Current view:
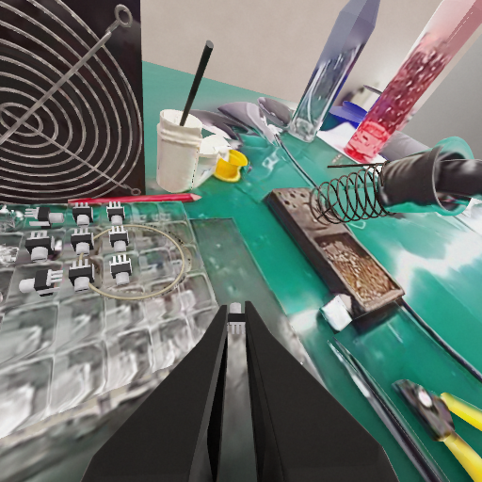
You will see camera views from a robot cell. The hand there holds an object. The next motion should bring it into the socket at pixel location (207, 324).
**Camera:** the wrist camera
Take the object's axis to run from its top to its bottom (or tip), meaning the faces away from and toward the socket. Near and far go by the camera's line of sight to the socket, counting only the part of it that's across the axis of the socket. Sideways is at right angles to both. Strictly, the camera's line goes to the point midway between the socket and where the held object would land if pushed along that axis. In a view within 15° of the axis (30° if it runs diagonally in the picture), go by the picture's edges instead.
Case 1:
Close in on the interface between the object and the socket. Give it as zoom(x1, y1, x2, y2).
zoom(160, 250, 300, 390)
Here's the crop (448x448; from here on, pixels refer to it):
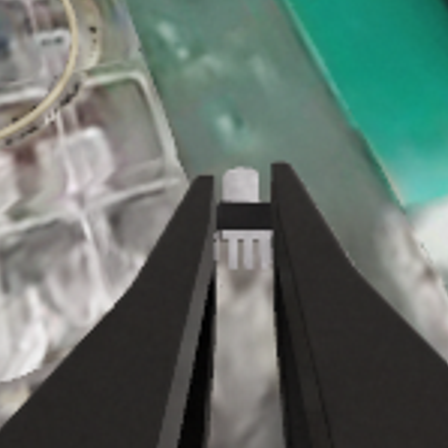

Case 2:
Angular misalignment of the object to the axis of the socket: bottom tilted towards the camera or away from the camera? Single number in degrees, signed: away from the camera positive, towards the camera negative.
11

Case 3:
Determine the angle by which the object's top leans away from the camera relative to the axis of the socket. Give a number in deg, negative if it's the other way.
-11

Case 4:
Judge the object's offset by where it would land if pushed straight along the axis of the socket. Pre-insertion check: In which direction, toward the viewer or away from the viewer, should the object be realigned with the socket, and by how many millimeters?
Toward the viewer, 8.6 mm

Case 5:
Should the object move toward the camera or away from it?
toward

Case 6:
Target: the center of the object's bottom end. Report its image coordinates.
[235, 227]

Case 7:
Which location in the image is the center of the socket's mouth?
[150, 236]

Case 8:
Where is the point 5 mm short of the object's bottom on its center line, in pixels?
[242, 221]

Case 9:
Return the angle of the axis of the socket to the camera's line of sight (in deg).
22°

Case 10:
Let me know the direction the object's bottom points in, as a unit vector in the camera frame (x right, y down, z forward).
[-0.25, 0.52, 0.82]

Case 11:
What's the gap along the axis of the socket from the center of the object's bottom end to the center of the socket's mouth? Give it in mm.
3.8 mm

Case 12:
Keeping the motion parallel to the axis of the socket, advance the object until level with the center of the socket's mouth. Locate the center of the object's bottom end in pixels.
[230, 234]

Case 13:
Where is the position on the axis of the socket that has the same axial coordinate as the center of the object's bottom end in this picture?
[154, 228]

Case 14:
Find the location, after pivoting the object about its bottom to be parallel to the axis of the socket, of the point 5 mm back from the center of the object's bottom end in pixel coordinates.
[243, 216]
